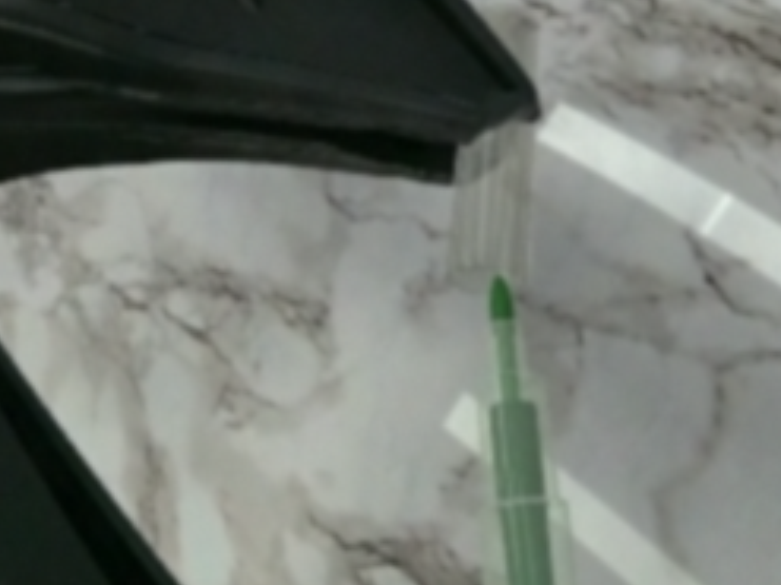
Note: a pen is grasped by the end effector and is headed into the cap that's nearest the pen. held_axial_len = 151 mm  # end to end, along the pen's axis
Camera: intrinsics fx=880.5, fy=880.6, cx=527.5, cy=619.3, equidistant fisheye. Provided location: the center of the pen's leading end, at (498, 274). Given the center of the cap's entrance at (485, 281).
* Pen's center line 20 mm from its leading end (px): (516, 442)
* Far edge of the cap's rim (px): (485, 292)
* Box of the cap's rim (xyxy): [451, 269, 520, 292]
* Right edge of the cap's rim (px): (520, 283)
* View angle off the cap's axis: 70 deg
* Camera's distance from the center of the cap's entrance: 11.1 cm
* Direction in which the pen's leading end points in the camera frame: [-0.10, -0.99, 0.05]
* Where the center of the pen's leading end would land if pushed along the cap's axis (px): (499, 255)
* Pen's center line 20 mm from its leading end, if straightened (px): (487, 446)
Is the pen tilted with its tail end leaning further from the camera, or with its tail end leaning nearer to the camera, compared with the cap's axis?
Nearer
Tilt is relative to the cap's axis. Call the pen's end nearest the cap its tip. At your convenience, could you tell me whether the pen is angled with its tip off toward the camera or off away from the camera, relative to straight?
Away
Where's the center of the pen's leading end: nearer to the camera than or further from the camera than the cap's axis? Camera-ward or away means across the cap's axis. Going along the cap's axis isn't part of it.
Nearer
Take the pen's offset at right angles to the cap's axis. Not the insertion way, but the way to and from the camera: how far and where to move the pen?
8.8 mm farther from the camera
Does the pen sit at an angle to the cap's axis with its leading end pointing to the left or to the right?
Left
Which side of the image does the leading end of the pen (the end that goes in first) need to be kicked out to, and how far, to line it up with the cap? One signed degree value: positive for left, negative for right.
-9°
